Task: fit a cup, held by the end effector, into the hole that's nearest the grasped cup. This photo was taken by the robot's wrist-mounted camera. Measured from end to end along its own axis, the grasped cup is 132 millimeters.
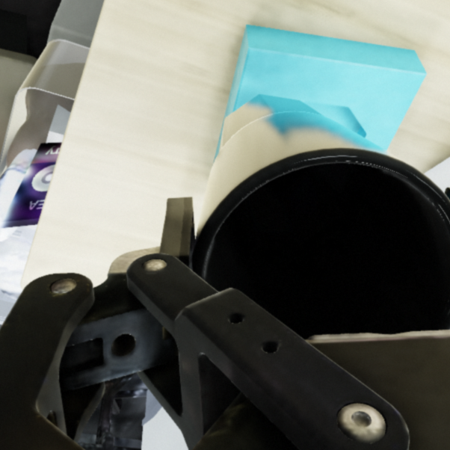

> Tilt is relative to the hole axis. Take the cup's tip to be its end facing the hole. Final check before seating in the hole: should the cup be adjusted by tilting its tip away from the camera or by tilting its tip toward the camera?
It should be adjusted by tilting its tip 25° toward the camera.
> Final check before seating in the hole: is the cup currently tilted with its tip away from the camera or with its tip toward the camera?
It is tilted with its tip 25° away from the camera.
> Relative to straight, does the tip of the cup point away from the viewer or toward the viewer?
away
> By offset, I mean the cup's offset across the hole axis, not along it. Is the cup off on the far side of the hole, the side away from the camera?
No
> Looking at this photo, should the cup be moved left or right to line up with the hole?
It should be moved right.
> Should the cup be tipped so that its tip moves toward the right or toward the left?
Its tip should move toward the right.
